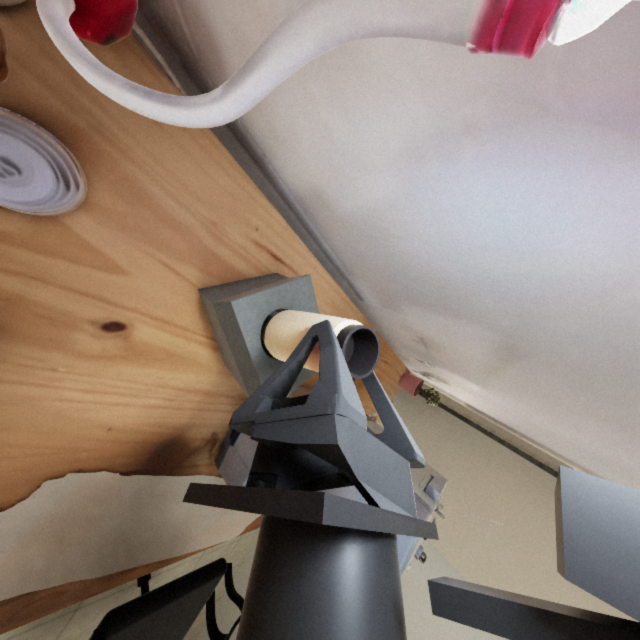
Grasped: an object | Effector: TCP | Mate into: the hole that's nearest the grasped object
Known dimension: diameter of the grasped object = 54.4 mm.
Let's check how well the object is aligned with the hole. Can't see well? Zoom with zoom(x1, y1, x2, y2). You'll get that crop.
zoom(220, 210, 430, 420)
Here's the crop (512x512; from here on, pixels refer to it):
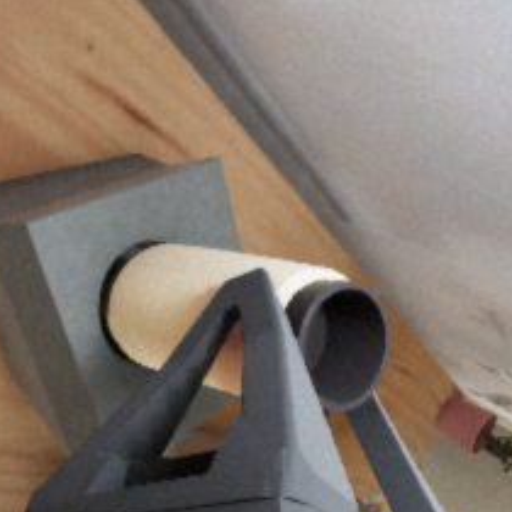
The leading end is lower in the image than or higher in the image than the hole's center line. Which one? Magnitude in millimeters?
0.2 mm lower
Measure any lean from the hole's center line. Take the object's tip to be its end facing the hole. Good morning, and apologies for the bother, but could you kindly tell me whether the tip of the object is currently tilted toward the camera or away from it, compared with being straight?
Away
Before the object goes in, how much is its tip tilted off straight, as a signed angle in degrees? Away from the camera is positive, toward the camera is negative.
+14°
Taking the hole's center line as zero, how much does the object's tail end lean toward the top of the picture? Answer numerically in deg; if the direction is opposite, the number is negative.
-3
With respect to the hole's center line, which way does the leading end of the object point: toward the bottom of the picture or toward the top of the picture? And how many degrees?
3° up
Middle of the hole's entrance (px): (153, 303)
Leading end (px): (162, 304)
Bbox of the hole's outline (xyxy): [98, 240, 198, 366]
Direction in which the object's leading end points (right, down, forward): [-0.57, -0.04, 0.82]
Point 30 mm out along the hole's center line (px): (198, 308)
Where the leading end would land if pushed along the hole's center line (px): (150, 303)
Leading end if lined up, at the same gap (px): (165, 304)
